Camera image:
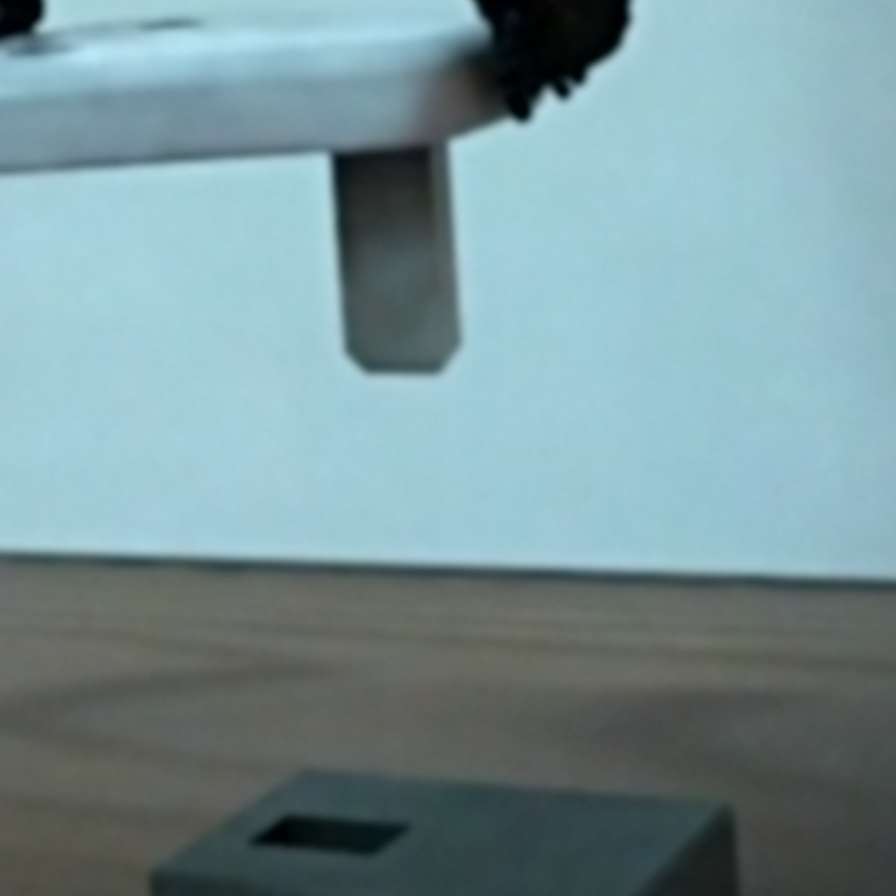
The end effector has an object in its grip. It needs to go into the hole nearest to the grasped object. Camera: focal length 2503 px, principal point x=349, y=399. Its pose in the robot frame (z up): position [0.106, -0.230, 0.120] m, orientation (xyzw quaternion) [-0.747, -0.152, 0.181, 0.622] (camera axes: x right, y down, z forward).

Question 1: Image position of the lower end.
x=404, y=372

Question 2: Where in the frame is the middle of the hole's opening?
x=329, y=834

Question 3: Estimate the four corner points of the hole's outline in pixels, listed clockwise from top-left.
x=243, y=843, x=287, y=813, x=414, y=825, x=373, y=856

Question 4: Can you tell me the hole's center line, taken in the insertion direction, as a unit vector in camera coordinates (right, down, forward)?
[0.08, 0.98, 0.16]

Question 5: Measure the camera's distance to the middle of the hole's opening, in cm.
18.9 cm

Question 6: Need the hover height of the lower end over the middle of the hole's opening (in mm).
33.8 mm

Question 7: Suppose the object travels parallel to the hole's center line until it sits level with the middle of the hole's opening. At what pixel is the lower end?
x=438, y=810

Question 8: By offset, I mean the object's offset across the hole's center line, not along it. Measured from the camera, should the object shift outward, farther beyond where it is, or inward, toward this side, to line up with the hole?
Inward

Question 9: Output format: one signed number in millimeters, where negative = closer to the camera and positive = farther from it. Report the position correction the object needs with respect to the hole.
-3.5

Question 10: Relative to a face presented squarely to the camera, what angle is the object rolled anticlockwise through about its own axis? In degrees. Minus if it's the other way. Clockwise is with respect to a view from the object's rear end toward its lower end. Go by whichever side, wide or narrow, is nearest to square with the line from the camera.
-24

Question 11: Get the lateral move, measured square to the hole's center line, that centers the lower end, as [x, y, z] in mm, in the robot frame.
[-5.8, -7.0, 0.0]

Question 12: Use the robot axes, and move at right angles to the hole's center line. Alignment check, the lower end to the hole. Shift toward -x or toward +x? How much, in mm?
-x, 5.8 mm

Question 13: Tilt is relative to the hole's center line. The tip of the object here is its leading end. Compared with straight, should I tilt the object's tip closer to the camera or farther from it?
Closer to the camera.

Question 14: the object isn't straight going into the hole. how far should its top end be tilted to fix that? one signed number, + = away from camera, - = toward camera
+3°

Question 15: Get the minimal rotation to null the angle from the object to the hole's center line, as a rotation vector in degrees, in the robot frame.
[-3, -2, 0]

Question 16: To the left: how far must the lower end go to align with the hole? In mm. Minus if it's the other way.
8.4

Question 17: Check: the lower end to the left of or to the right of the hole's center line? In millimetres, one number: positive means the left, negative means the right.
-8.4
